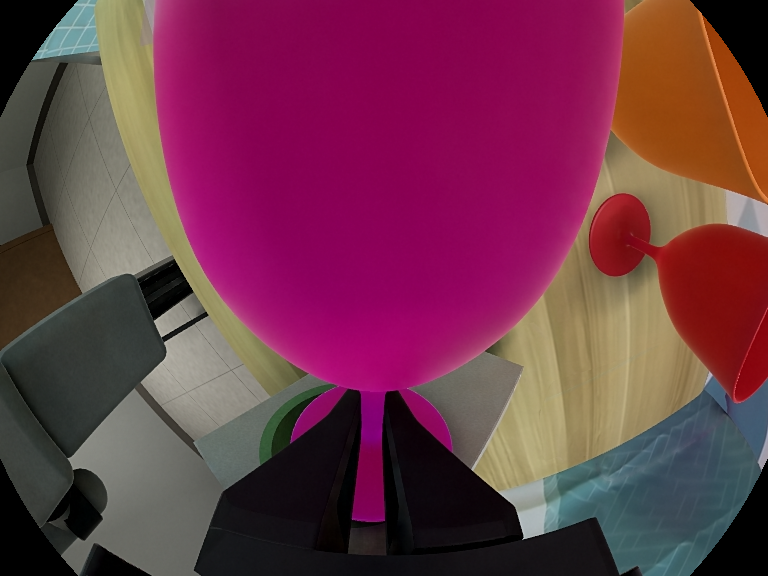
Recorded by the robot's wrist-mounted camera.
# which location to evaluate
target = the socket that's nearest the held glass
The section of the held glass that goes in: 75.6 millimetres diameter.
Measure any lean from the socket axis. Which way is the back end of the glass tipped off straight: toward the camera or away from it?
The back end is tipped toward the camera.
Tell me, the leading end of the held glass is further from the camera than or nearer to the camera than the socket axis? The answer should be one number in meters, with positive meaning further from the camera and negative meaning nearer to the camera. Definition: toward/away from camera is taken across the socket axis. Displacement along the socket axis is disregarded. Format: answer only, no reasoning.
-0.0067
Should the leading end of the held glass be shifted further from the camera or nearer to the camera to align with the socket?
further
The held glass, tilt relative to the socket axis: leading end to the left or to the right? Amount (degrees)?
right, 1°
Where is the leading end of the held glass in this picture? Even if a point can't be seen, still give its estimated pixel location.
(371, 444)
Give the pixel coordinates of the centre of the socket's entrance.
(350, 442)
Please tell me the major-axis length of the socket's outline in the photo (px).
159 px
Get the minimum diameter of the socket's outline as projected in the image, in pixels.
125 px
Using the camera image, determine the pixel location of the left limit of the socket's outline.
(272, 438)
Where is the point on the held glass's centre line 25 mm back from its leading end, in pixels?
(372, 419)
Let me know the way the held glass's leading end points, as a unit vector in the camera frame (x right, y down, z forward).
[-0.04, 0.83, 0.56]
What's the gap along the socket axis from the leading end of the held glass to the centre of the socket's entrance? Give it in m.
0.0076 m
